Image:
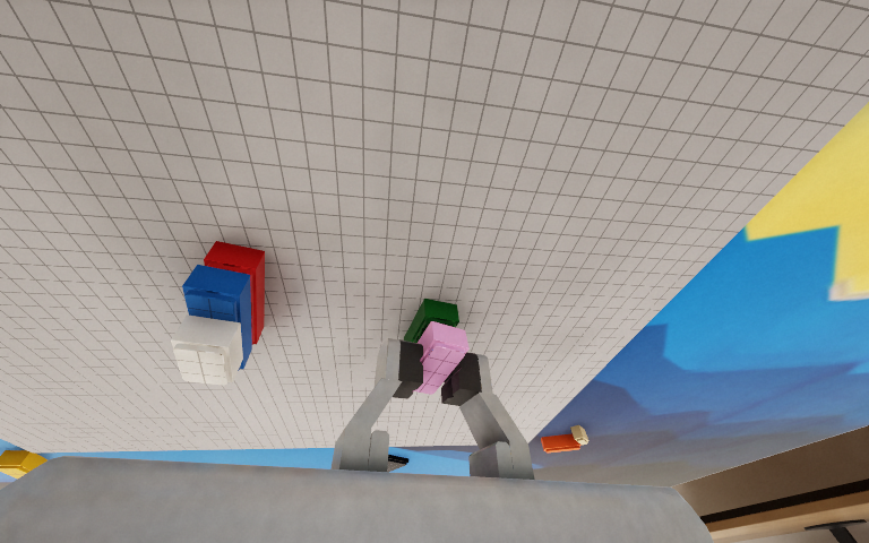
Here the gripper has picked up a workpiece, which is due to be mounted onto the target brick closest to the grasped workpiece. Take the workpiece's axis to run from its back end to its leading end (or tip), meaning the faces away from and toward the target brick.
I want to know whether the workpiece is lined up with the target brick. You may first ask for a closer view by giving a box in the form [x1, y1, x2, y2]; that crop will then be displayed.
[370, 290, 490, 410]
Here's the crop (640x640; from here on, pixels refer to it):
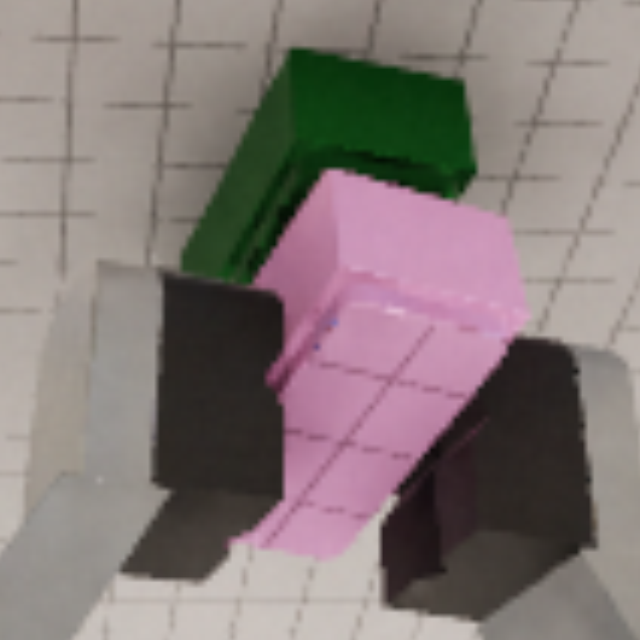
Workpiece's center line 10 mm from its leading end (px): (341, 425)
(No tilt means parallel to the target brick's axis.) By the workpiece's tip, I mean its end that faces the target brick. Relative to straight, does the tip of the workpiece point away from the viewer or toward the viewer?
away
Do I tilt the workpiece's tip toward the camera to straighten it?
Yes.
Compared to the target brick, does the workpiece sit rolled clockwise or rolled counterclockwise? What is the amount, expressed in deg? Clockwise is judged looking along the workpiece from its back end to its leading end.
6° clockwise
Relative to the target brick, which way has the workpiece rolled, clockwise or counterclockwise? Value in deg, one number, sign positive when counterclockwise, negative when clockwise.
-6
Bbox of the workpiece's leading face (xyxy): [162, 166, 510, 453]
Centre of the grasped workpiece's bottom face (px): (329, 321)
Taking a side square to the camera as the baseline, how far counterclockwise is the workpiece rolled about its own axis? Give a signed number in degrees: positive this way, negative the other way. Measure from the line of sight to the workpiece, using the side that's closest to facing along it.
-30
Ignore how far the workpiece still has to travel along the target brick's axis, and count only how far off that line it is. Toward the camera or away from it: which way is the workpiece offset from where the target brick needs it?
Toward
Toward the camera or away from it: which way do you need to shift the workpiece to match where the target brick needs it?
Away
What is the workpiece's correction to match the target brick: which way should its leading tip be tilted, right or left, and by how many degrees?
Right, 2 degrees
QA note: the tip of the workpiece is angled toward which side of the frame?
Left
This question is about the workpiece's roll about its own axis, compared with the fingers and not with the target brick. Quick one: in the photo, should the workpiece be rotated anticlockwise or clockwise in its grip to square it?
It should be rotated anticlockwise in its grip.
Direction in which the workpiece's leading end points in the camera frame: [-0.10, -0.60, 0.80]
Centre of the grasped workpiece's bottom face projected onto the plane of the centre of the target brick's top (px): (326, 267)
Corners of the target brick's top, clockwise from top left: (303, 168), (467, 198), (337, 387), (189, 366)
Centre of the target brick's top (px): (321, 286)
